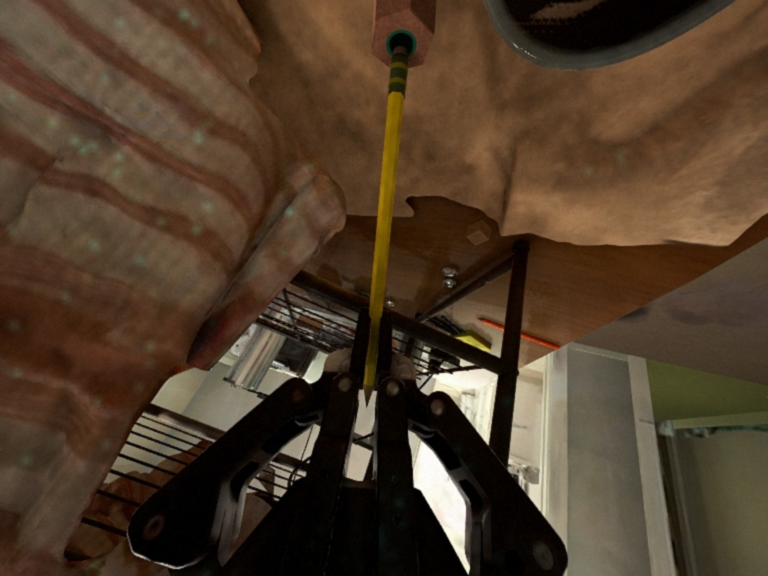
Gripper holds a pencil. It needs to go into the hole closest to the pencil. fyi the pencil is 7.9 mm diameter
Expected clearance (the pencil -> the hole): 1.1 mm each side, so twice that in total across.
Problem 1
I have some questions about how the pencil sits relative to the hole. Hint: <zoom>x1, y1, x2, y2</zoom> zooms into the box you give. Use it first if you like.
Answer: <zoom>330, 0, 470, 140</zoom>
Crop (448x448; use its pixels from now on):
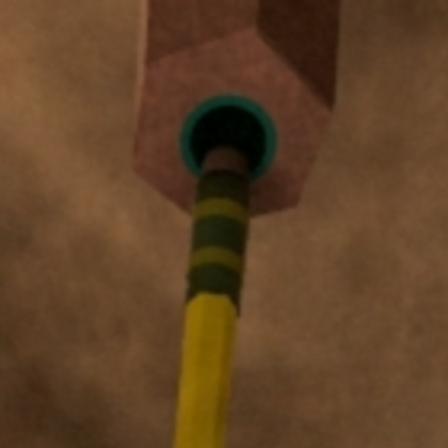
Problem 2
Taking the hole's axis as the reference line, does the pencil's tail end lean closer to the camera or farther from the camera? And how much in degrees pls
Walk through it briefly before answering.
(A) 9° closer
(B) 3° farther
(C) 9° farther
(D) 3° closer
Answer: If it were straight, the pencil would be seen about 48° from end-on
It's seen about 57° from end-on
Its tail end leans 57 - 48 = 9° farther from the camera, so its leading end points closer to the camera
Answer: C
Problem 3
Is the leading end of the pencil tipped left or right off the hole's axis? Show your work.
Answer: Leading end at [226, 158]
20 mm back along its center line: [210, 327]
If it were straight, that would be at [218, 312]
The difference has a component of 6.8 px left
At about 7.28 px/mm, that's 6.8 / 7.28 = 0.9 mm
Its tail end leans asin(0.9 / 20) = 3° that way, so its leading end points right
Answer: right
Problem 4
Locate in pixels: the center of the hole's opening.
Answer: [228, 144]
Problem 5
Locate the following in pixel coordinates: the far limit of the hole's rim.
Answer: [226, 180]
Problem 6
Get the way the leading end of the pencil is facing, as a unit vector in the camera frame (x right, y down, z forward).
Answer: [0.10, -0.97, -0.21]
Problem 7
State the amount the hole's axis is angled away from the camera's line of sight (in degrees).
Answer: 47°
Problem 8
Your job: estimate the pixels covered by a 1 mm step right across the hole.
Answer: 7.6
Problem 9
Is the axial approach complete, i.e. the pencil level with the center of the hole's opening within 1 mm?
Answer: yes
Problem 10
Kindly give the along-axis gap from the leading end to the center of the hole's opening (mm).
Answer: 0.4 mm
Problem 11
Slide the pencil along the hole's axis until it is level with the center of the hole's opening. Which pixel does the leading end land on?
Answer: [226, 155]
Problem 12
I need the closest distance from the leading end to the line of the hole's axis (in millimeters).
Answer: 1.6 mm
